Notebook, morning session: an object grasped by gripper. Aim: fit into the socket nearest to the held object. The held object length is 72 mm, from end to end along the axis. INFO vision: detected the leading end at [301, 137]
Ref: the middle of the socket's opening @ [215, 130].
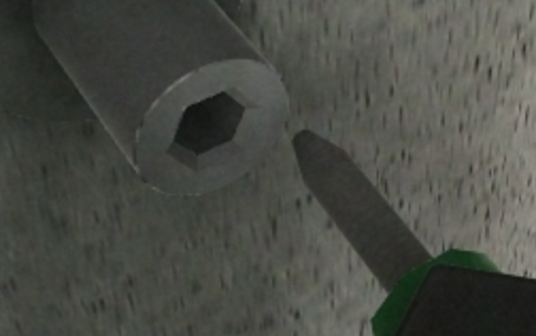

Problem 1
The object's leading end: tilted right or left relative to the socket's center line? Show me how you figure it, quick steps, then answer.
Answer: Leading end at [301, 137]
20 mm back along its center line: [378, 234]
If it were straight, that would be at [382, 230]
The difference has a component of 5.3 px left
At about 8.1 px/mm, that's 5.3 / 8.1 = 0.7 mm
Its back end leans asin(0.7 / 20) = 2° that way, so its leading end points right
Answer: right

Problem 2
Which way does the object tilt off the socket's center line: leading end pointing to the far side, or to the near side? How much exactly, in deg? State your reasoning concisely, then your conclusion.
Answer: If it were straight, the object would be seen about 50° from end-on
It's seen about 50° from end-on
Its back end leans 50 - 50 = 0°
Answer: 0 deg

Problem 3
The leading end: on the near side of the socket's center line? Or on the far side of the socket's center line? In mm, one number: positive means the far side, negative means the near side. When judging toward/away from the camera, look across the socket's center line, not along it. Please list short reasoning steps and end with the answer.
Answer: Leading end at [301, 137], socket at [215, 130]
Gap along the axis ≈ 4.2 mm
Pushed straight in, it lands at [286, 119]
Its miss has a component of 35.1 px to the far side
Scale that way ≈ 5.02 px/mm
Offset = 35.1 / 5.02 = 7.0 mm
Answer: 7.0
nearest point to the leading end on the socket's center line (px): [230, 149]
